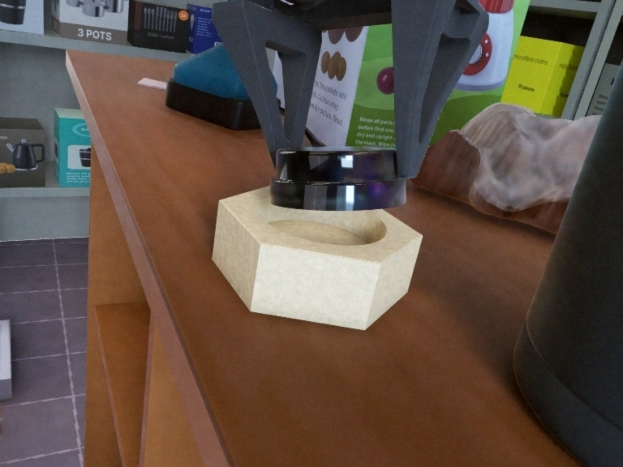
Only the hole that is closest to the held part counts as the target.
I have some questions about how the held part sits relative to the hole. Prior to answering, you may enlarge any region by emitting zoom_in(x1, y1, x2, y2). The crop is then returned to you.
zoom_in(220, 100, 500, 380)
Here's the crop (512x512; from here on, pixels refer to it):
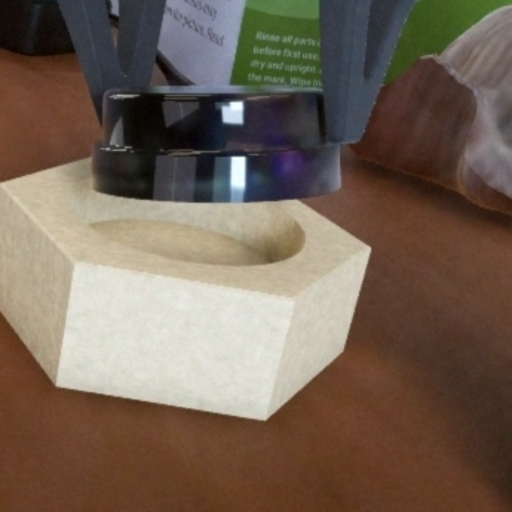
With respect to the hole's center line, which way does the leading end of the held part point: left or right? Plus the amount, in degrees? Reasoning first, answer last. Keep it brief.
Leading end at (214, 184)
20 mm back along its center line: (215, 104)
If it were straight, that would be at (230, 107)
The difference has a component of 15.7 px left
At about 4.09 px/mm, that's 15.7 / 4.09 = 3.8 mm
Its tail end leans asin(3.8 / 20) = 11° that way, so its leading end points right
Answer: 11 degrees right
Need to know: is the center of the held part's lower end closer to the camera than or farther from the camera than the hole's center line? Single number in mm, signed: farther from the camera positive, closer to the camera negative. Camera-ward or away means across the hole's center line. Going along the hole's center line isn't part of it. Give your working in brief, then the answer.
Leading end at (214, 184), hole at (186, 214)
Gap along the axis ≈ 12.6 mm
Pushed straight in, it lands at (205, 230)
Its miss has a component of 12.3 px closer to the camera
Scale that way ≈ 1.33 px/mm
Offset = 12.3 / 1.33 = 9.2 mm
Answer: -9.2
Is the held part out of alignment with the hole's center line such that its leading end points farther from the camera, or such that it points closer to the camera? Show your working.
If it were straight, the held part would be seen about 72° from end-on
It's seen about 82° from end-on
Its tail end leans 82 - 72 = 10° farther from the camera, so its leading end points closer to the camera
Answer: Closer
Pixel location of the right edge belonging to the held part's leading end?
(339, 184)
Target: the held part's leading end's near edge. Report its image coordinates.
(207, 203)
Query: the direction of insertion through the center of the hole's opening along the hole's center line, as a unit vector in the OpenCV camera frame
[-0.17, 0.91, 0.37]
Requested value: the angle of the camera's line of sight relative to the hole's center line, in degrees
70
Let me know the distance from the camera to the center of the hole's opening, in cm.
26.2 cm
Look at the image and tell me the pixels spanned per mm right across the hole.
3.8
